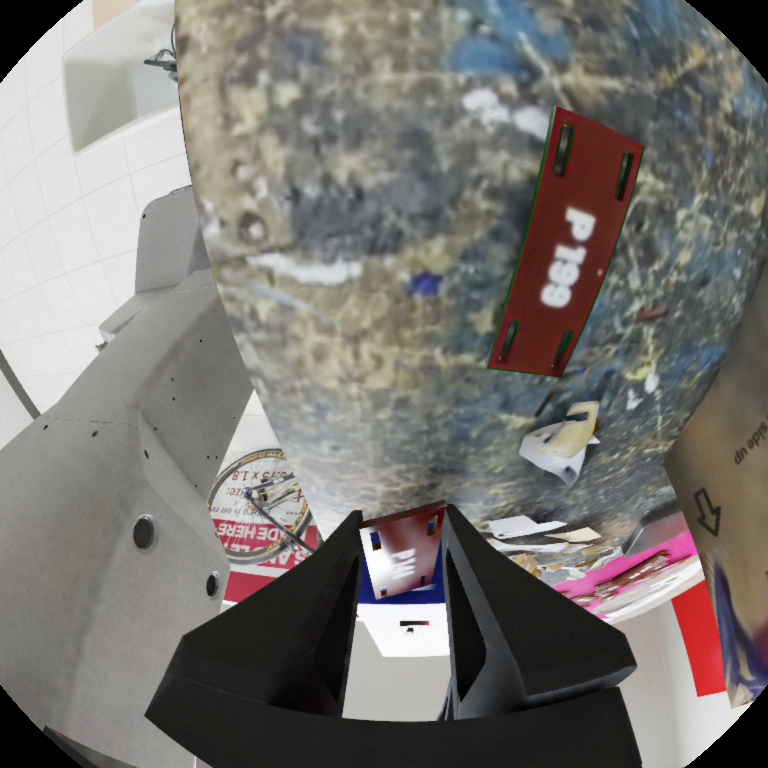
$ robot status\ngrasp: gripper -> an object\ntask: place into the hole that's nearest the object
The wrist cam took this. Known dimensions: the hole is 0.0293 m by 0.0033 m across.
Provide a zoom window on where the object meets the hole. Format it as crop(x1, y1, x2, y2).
crop(340, 470, 490, 620)
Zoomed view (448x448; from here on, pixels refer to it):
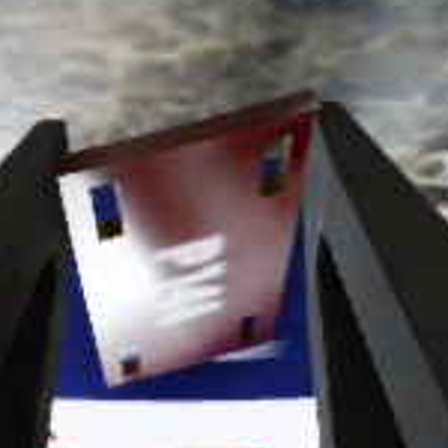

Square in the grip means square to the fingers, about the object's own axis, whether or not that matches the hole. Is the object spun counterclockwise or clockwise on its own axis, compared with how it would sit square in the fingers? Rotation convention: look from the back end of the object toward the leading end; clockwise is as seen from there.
counterclockwise

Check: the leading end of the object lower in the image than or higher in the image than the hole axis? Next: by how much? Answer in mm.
2.1 mm lower

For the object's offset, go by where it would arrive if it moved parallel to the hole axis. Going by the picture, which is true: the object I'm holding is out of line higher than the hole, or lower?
lower

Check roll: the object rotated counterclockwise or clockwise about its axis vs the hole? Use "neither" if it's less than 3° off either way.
counterclockwise

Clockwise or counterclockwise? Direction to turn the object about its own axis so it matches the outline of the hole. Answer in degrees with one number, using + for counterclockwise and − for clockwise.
-17

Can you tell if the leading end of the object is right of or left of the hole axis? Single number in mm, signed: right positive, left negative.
-2.8

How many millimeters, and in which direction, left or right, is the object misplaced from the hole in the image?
2.8 mm, left

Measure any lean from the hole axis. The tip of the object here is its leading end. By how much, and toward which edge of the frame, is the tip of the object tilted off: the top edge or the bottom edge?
3° toward the bottom edge

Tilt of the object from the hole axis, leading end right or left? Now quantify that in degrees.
1° right
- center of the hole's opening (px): [203, 350]
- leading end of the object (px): [187, 359]
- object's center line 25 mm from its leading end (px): [188, 311]
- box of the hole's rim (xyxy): [117, 339, 288, 359]
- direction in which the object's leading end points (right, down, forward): [0.04, 0.79, 0.61]
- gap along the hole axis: 2.6 mm
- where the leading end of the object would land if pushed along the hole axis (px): [187, 362]
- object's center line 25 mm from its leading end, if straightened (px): [190, 318]
